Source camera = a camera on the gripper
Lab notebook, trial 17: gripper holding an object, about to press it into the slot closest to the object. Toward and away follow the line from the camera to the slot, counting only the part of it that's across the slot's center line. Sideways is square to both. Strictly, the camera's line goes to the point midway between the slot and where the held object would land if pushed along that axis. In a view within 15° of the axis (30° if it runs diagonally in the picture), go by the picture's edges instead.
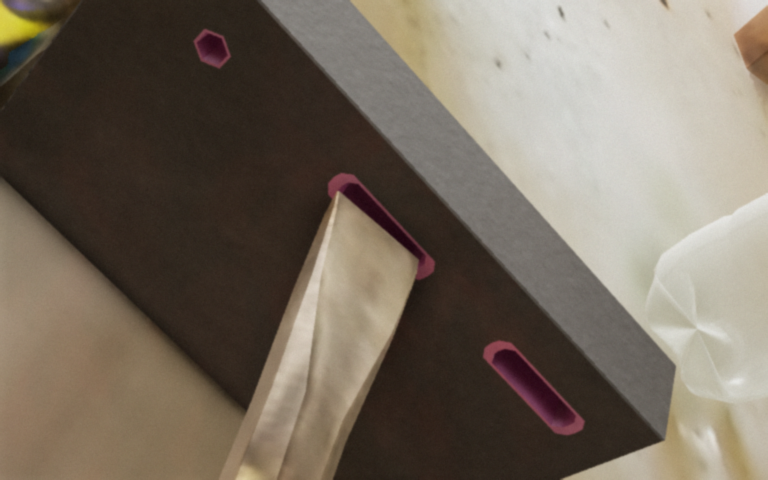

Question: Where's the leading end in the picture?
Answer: (378, 226)
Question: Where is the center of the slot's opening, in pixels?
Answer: (381, 227)
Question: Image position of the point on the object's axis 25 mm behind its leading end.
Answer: (345, 308)
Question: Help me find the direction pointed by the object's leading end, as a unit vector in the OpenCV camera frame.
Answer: [0.25, -0.64, 0.73]
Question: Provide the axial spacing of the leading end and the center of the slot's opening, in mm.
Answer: 4 mm
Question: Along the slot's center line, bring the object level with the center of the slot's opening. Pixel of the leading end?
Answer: (384, 217)
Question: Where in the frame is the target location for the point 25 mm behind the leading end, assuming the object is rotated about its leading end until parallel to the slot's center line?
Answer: (332, 296)
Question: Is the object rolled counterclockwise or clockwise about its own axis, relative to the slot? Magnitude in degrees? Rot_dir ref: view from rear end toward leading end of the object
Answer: counterclockwise, 1°
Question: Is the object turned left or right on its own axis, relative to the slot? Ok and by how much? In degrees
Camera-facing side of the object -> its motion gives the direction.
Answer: left, 1°
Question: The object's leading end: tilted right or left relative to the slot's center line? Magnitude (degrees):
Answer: left, 8°
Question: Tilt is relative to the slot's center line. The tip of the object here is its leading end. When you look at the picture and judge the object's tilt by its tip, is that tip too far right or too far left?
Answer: The tip is too far left.
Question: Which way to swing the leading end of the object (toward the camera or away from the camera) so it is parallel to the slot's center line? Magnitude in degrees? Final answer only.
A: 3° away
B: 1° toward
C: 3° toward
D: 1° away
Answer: A
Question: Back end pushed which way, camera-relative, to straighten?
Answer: Toward the camera.
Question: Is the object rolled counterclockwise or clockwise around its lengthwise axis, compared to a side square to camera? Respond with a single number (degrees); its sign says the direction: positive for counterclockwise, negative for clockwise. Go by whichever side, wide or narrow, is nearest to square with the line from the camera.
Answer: -25
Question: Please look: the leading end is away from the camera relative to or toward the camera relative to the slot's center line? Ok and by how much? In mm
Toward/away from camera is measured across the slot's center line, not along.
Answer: toward, 3 mm
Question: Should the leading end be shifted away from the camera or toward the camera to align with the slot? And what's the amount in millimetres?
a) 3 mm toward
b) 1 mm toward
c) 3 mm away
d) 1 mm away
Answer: c
